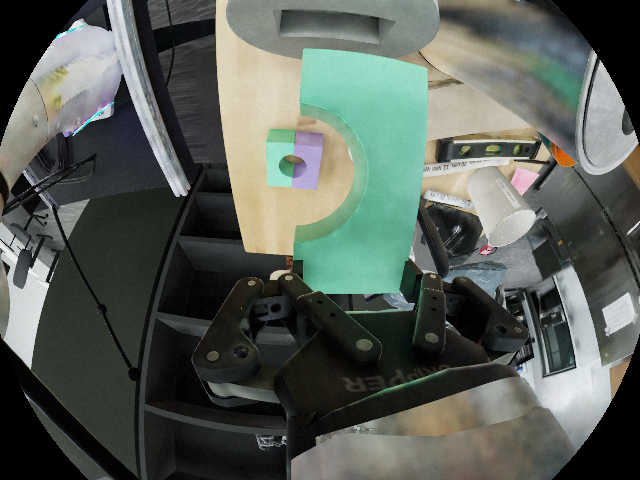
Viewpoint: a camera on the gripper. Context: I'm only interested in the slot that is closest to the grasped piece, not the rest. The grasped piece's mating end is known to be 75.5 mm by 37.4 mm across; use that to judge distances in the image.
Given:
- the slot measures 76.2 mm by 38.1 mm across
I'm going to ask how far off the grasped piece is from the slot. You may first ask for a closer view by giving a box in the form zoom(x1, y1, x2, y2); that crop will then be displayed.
zoom(190, 0, 570, 380)
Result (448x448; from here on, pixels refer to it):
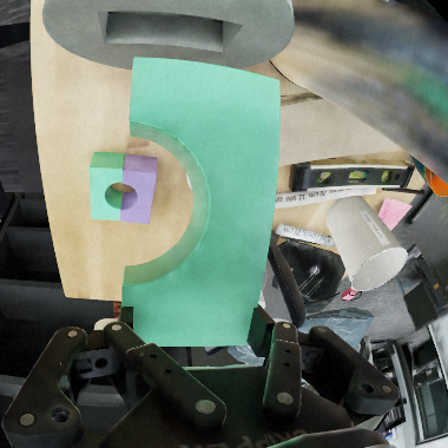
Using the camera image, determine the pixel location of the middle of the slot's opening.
(167, 30)
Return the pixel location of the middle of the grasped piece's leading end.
(202, 76)
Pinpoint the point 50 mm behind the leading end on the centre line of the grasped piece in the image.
(198, 160)
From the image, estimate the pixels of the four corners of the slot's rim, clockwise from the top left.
(96, 11), (243, 25), (223, 52), (104, 43)
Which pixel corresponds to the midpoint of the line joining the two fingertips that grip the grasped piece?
(186, 304)
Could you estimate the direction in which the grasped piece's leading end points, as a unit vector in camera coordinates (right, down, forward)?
[0.05, -0.94, -0.33]
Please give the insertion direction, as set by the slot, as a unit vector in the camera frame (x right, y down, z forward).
[0.05, -0.94, -0.34]
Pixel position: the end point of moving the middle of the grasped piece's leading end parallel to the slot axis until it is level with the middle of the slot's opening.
(203, 33)
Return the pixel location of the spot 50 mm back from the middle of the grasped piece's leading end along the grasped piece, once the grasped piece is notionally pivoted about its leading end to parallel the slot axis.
(199, 160)
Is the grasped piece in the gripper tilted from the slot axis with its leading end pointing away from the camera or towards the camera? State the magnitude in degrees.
away, 1 deg
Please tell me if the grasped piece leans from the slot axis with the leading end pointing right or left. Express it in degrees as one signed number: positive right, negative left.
0
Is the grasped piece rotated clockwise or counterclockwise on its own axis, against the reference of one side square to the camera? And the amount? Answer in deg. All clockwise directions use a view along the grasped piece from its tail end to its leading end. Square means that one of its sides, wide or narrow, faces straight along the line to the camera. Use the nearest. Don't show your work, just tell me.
clockwise, 12 deg
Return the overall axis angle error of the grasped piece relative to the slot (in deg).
1 deg
